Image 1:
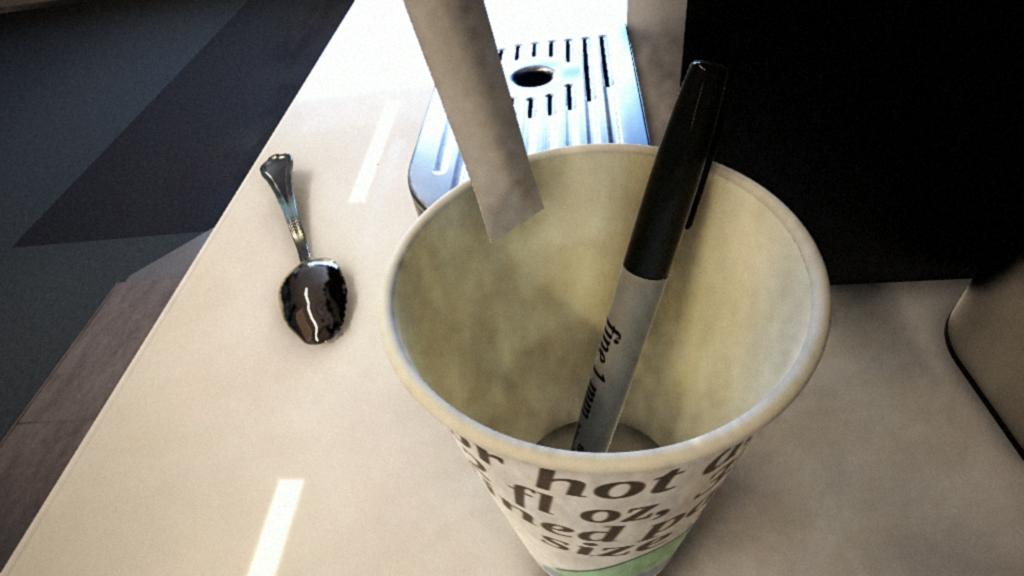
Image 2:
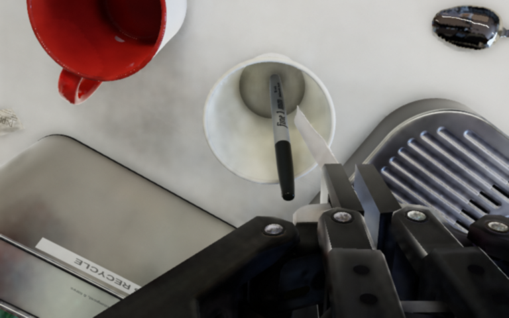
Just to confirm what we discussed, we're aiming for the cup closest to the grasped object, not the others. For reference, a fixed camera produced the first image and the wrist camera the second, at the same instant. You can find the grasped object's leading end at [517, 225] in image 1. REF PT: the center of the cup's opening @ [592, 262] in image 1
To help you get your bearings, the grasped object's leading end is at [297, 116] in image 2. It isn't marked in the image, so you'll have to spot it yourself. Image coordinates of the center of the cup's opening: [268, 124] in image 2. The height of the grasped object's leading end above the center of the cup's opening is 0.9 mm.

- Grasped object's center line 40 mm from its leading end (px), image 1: [461, 50]
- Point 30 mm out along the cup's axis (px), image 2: [267, 138]
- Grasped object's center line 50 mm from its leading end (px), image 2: [306, 132]
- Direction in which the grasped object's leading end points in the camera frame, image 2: [-0.01, -0.26, 0.97]
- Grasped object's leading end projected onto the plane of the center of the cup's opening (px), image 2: [297, 116]
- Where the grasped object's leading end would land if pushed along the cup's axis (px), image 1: [518, 228]
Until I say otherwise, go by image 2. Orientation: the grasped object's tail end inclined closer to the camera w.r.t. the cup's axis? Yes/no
Yes
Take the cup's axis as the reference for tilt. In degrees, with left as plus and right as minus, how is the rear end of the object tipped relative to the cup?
-4°
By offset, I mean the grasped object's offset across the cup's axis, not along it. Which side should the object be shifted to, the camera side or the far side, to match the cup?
The far side, 5.4 mm.
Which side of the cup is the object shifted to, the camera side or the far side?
The camera side, 5.4 mm.
